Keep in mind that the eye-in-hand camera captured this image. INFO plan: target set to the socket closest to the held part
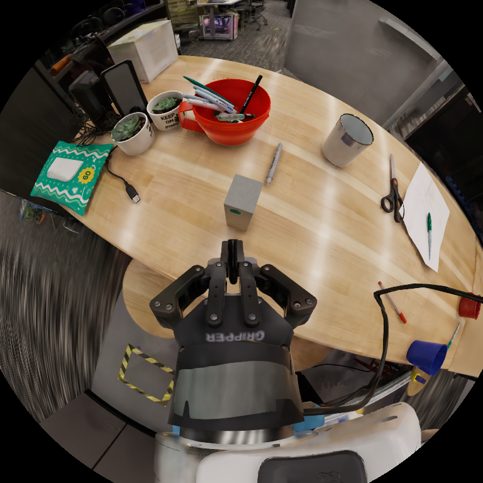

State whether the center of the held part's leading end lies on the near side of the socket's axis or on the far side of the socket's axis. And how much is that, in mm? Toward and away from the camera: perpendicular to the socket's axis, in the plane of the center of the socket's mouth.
Hard to tell from this view: probably between 6.0 mm to the near side and 11.0 mm to the far side. A closer look or another angle would help.
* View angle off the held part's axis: 84°
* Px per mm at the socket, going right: 0.9
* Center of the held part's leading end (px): (232, 239)
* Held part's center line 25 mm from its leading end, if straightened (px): (225, 260)
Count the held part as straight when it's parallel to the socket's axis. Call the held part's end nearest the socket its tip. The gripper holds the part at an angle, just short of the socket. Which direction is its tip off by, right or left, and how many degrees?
Left, 20 degrees
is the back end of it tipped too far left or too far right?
right
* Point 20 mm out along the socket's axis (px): (229, 227)
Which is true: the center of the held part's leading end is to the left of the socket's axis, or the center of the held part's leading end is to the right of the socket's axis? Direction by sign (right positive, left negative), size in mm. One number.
8.4
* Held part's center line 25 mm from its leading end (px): (233, 261)
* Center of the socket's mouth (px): (234, 211)
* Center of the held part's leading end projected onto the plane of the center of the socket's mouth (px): (241, 214)
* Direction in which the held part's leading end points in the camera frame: [-0.02, -0.99, 0.10]
